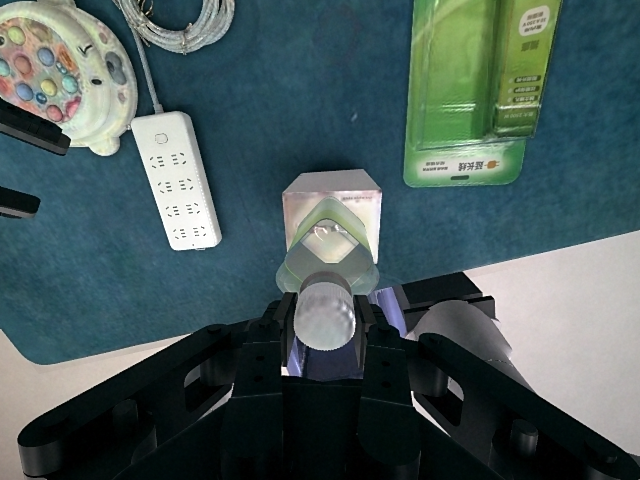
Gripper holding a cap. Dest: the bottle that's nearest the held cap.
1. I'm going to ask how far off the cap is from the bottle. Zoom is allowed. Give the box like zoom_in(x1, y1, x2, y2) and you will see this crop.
zoom_in(280, 240, 390, 350)
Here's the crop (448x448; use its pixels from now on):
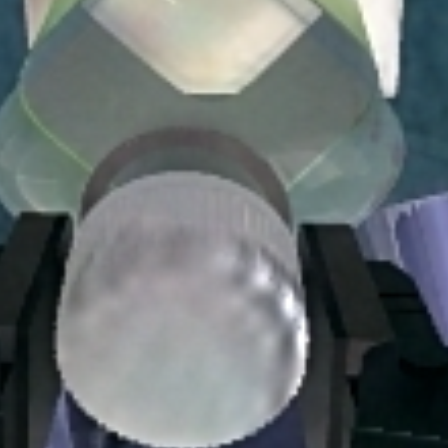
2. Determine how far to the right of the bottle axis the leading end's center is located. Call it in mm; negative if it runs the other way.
0.4
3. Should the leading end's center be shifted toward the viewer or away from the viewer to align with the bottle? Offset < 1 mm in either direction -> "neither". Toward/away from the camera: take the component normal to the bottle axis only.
neither
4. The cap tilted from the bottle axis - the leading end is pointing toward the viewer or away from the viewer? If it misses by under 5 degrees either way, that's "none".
none
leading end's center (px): x=183, y=271
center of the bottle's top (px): x=184, y=226
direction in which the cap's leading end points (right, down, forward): [0.04, -0.36, 0.93]
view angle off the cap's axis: 35 degrees
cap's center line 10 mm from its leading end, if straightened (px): x=180, y=314
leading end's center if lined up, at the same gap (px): x=180, y=274
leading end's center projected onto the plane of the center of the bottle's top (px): x=187, y=223
